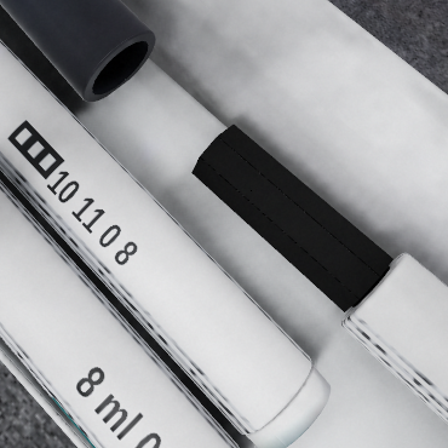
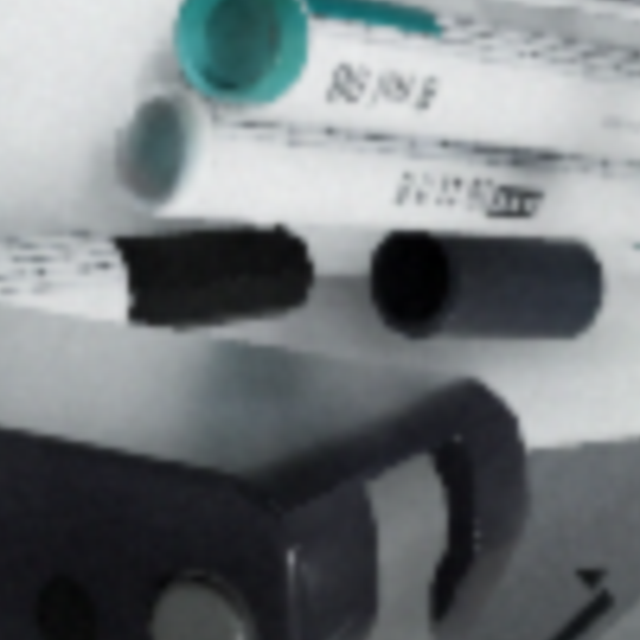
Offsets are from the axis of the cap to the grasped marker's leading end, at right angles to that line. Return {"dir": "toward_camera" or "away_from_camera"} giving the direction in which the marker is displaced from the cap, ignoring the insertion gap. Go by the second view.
{"dir": "away_from_camera"}

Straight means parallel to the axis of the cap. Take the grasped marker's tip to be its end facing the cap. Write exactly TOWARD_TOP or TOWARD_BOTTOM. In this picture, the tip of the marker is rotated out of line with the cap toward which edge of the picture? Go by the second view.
TOWARD_TOP

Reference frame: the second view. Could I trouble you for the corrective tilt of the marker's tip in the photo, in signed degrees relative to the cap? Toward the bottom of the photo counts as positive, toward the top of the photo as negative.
+6.9°

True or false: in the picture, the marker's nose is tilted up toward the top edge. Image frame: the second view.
True

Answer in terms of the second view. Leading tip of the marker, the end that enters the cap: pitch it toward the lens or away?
Toward the lens

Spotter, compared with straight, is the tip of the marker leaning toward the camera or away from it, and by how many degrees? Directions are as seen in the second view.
Away from the camera, 3.3°

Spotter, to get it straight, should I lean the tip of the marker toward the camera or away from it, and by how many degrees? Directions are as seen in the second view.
Toward the camera, 3.3°
